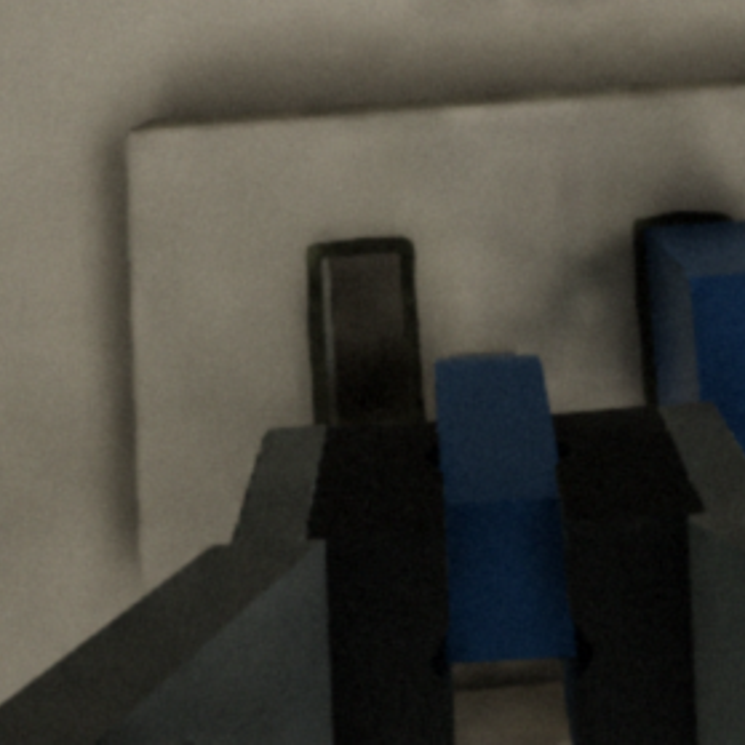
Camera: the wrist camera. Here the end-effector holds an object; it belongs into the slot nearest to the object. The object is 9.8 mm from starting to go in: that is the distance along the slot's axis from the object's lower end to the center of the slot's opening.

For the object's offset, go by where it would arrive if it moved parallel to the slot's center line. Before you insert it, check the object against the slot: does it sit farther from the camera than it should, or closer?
Farther

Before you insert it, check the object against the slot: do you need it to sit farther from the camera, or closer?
Closer
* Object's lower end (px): x=487, y=457
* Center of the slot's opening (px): x=365, y=353
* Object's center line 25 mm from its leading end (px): x=506, y=568

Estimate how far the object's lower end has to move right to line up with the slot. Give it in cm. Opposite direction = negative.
-1.23

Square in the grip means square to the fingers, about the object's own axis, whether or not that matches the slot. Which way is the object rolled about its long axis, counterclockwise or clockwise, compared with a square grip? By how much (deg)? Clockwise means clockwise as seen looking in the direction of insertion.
0 degrees
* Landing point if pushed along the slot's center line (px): x=481, y=412
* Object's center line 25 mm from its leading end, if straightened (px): x=511, y=629

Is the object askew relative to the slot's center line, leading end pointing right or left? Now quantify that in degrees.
Right, 1 degree

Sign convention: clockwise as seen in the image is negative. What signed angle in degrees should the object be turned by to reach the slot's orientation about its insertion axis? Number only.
2

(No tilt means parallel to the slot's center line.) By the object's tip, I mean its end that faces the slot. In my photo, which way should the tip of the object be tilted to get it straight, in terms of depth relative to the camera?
Toward the camera

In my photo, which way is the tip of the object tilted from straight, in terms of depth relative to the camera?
Away from the camera
